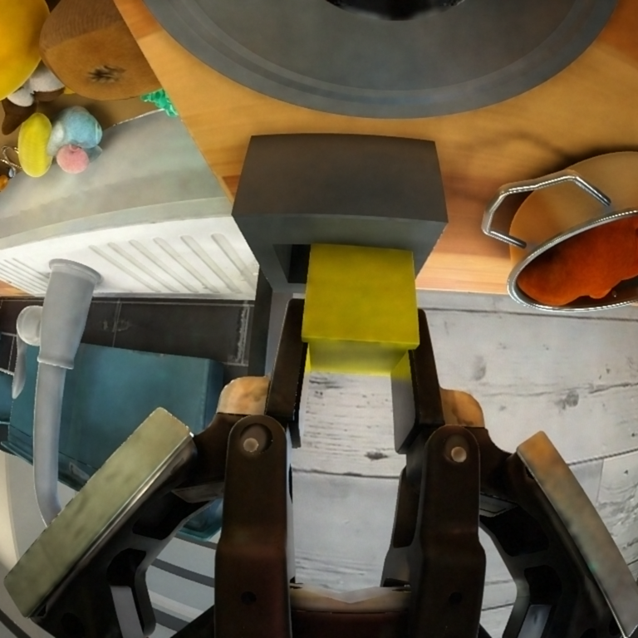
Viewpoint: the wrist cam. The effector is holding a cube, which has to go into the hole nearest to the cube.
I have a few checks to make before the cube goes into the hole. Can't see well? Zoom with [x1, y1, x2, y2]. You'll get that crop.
[210, 150, 510, 450]
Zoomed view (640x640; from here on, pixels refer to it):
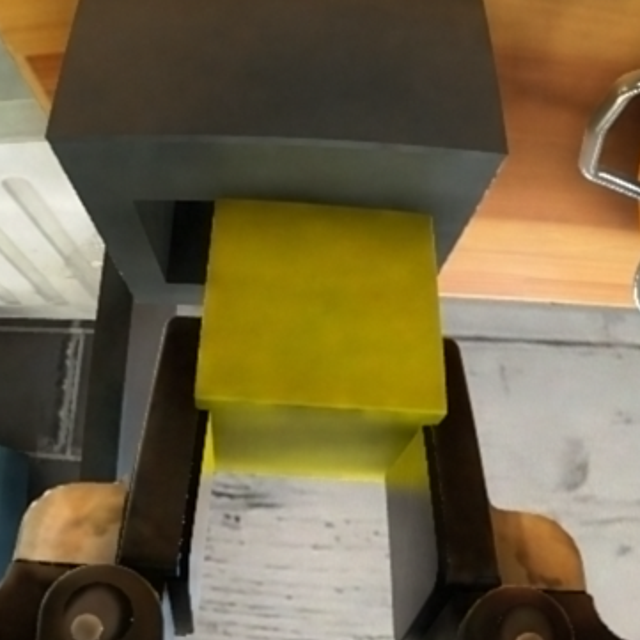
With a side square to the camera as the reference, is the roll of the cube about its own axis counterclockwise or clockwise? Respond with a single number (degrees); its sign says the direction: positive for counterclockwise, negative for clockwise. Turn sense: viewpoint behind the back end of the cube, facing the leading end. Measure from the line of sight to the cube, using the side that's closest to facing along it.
-5
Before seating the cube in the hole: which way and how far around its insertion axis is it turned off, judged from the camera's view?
clockwise 3°
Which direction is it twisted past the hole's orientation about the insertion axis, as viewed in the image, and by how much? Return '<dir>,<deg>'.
clockwise,3
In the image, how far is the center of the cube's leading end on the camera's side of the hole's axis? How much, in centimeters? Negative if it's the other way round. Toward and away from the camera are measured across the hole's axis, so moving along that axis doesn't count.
0.31
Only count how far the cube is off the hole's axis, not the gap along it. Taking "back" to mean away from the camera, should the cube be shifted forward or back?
back
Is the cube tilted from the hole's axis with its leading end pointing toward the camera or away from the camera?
away
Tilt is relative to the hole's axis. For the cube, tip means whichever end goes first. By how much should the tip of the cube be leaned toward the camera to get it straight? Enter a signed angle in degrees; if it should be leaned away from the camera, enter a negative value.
10°
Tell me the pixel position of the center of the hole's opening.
[250, 250]
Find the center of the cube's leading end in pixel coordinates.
[314, 264]
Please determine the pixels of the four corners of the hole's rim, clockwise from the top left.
[131, 199], [363, 207], [341, 291], [166, 283]
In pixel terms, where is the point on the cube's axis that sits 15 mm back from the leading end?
[312, 355]
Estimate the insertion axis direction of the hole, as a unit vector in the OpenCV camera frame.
[0.07, -0.97, 0.25]
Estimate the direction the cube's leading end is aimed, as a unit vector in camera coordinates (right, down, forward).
[0.07, -0.90, 0.42]
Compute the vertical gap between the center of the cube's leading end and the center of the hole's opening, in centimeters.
0.33
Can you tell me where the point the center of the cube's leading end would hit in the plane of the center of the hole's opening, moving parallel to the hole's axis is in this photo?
[314, 245]
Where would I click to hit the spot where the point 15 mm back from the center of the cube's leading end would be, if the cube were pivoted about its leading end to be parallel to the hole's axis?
[310, 361]
